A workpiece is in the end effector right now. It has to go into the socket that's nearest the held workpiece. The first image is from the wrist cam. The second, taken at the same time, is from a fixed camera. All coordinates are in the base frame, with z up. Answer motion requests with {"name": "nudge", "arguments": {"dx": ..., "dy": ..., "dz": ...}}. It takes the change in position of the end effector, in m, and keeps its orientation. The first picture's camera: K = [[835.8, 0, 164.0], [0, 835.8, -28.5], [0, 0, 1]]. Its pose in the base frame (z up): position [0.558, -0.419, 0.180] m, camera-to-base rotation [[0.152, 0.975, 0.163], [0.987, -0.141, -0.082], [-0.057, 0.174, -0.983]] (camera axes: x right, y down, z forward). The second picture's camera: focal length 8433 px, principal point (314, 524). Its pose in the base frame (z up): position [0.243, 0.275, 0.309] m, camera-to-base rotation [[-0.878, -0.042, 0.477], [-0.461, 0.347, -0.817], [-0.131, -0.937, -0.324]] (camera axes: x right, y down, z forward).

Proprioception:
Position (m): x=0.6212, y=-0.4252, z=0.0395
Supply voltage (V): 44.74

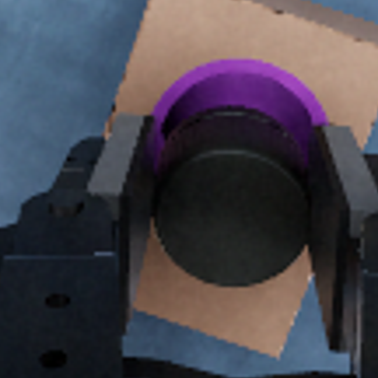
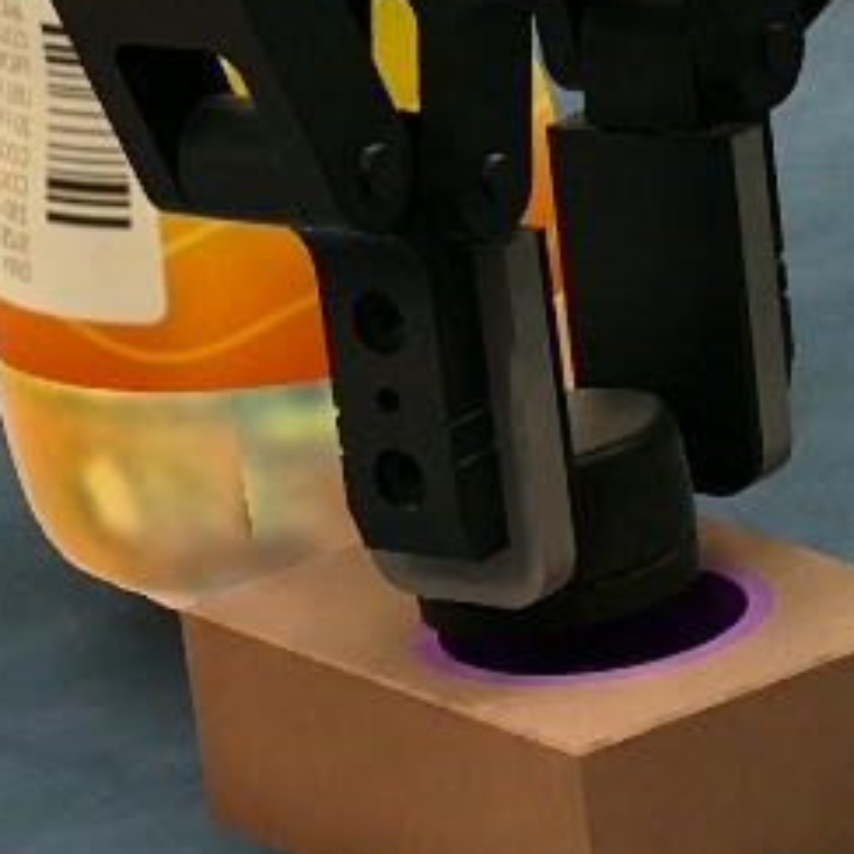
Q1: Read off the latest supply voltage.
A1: 44.74 V

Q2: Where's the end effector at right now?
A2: x=0.6212, y=-0.4252, z=0.0395
